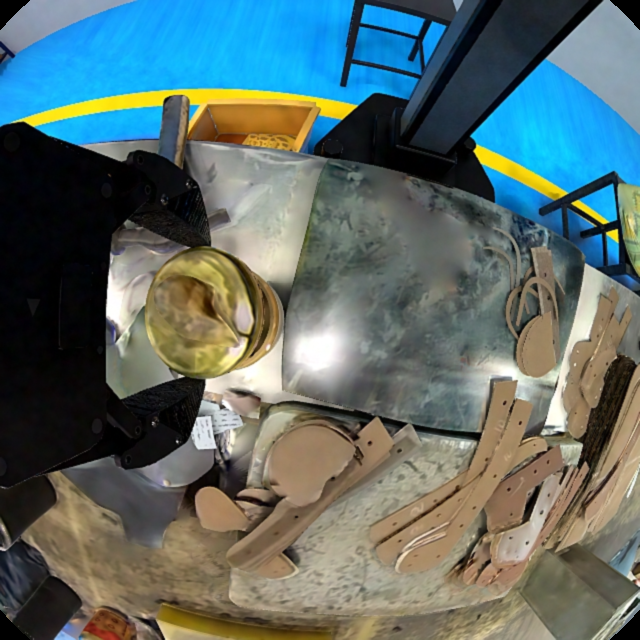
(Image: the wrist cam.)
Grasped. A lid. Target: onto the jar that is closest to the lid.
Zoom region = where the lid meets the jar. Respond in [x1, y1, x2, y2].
[120, 230, 330, 440]
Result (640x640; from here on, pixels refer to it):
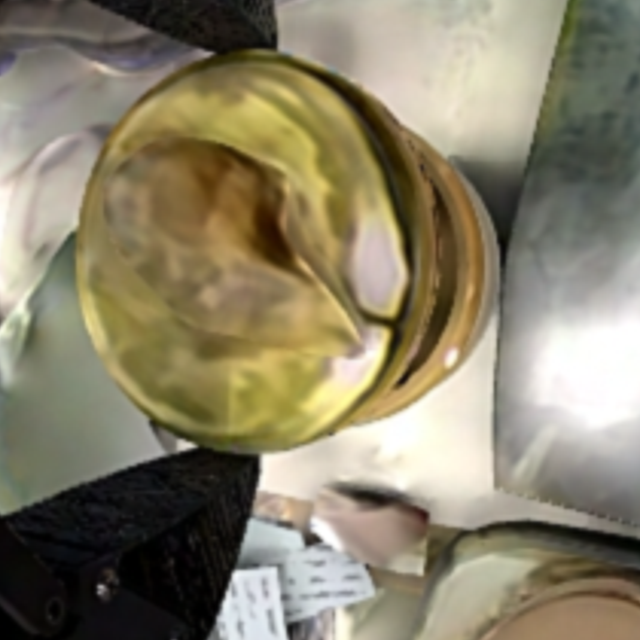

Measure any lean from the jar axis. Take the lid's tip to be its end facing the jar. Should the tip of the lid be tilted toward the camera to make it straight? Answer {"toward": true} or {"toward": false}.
{"toward": false}

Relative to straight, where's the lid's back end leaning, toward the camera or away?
It's leaning away from the camera.

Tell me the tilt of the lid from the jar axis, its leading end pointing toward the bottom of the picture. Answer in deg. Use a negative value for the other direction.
0

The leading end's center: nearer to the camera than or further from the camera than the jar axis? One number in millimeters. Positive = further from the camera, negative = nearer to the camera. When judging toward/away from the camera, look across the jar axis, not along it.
+4.2
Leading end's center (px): (253, 252)
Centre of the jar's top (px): (308, 266)
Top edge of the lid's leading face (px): (266, 56)
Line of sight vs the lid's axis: 28°
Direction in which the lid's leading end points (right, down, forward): [0.09, 0.00, 1.00]

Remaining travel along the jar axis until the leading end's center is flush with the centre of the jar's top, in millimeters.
Can't tell exactly at this size: probably 15 to 39 mm. A closer look would help.
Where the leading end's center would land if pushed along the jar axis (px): (292, 254)
